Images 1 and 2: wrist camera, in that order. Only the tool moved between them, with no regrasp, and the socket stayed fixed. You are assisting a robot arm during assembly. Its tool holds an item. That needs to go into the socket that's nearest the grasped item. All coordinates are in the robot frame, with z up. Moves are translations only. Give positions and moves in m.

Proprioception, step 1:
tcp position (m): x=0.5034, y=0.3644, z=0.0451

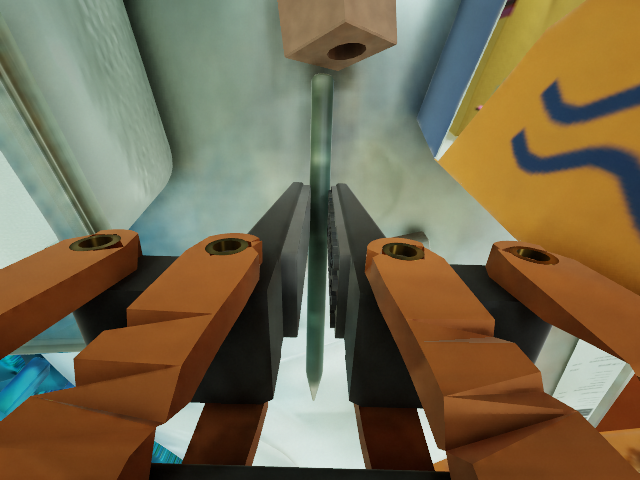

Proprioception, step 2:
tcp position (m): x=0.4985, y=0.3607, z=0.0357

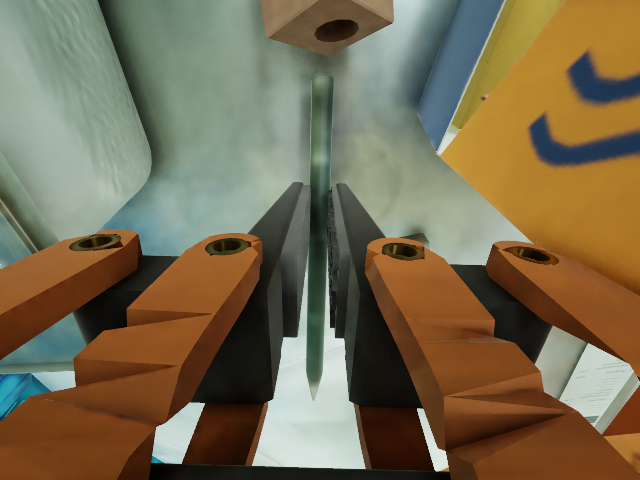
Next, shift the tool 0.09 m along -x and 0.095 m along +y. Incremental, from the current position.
x=-0.0900, y=0.0950, z=0.0000
